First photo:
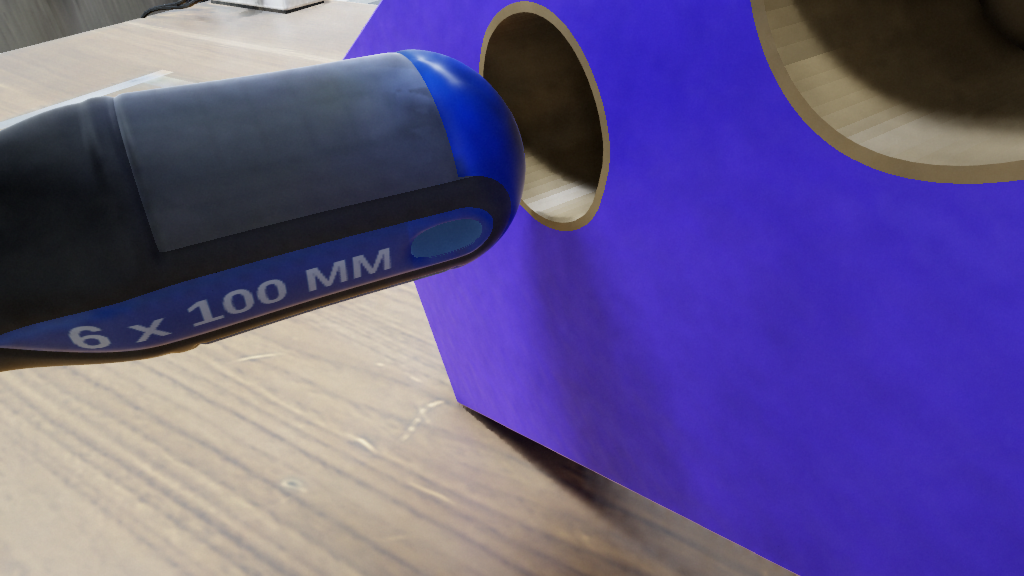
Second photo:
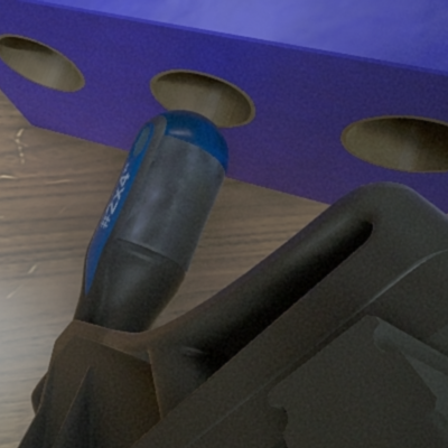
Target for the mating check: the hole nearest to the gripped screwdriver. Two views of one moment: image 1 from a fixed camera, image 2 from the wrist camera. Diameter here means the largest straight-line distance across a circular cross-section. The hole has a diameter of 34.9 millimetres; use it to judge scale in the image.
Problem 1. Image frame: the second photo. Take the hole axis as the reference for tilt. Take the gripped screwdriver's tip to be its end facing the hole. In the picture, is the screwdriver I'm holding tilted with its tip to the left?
No
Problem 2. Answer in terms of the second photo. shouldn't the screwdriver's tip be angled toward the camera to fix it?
yes
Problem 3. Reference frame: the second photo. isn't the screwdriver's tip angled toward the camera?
no
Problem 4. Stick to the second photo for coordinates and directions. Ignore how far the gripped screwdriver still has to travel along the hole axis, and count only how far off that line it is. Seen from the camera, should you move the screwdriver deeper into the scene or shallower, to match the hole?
Shallower
